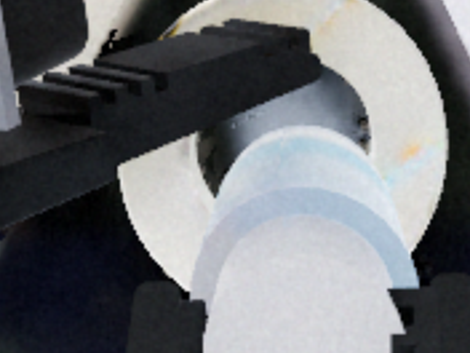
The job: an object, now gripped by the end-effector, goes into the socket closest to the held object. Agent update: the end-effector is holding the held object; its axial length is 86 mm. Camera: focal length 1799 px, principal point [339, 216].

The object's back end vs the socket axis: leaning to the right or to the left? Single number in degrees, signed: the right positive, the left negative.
-1
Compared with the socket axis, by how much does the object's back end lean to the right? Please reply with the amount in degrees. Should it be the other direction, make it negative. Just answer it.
-1
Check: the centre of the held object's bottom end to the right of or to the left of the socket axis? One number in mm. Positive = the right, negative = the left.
3.0
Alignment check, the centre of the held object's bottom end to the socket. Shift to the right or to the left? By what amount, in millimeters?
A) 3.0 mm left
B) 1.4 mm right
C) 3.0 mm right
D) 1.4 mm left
A
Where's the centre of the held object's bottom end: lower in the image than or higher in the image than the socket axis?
Lower
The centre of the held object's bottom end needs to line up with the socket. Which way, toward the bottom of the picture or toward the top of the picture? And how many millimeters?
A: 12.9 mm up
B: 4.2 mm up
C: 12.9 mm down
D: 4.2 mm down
B
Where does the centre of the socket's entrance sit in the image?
[282, 151]
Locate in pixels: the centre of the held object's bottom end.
[305, 207]
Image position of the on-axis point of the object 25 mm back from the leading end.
[304, 237]
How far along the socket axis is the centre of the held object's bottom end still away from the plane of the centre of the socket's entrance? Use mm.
Hard to tell when looking along the axis: about 25 to 52 mm. A look from the side would help.
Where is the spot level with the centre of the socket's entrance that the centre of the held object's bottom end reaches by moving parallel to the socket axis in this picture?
[303, 180]
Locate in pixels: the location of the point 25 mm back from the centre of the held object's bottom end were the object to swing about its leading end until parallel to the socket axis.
[306, 237]
